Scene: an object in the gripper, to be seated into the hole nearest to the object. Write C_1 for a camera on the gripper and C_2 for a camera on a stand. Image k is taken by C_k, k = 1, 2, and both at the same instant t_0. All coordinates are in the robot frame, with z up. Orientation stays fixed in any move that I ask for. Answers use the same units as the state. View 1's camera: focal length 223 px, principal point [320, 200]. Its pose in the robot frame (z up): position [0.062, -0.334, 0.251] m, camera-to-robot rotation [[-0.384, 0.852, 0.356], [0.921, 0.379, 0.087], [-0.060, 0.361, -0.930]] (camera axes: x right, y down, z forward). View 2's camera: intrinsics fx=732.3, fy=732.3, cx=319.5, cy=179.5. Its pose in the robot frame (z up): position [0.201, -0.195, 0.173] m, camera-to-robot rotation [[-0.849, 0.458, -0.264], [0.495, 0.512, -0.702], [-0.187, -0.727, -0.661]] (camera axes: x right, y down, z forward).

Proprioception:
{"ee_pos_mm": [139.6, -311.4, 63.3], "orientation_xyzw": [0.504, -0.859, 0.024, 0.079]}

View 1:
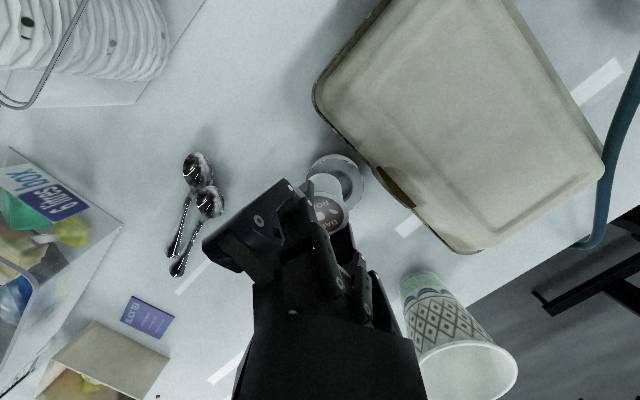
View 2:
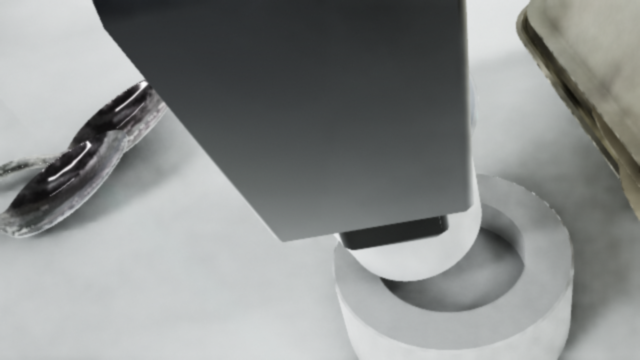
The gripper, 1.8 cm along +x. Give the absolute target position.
[157.6, -311.4, 63.3]

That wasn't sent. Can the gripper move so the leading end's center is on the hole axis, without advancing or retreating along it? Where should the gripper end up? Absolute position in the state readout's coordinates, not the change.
[136.3, -300.8, 63.3]
